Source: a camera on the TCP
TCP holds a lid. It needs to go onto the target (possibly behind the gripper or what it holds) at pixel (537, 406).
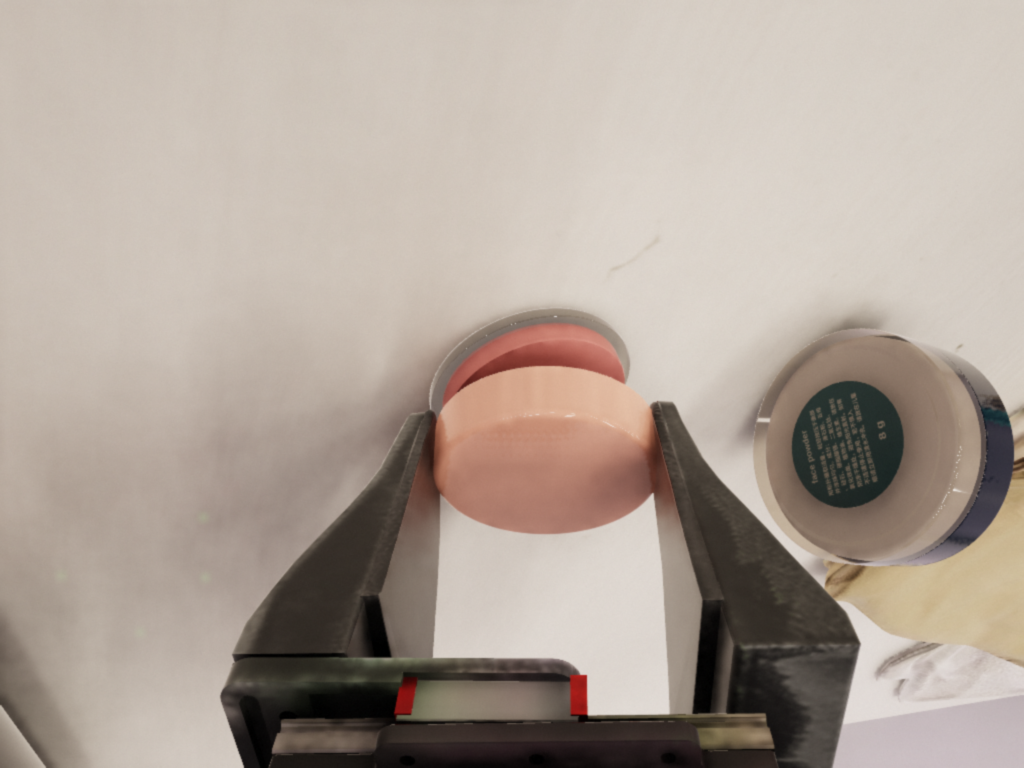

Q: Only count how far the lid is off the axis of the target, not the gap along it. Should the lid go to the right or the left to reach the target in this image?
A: The right
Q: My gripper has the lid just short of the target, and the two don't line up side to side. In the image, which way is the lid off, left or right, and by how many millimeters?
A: Left, 0.7 mm
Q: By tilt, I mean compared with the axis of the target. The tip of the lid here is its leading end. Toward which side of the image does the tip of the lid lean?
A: Right
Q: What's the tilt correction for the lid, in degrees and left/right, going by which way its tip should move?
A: 15° left
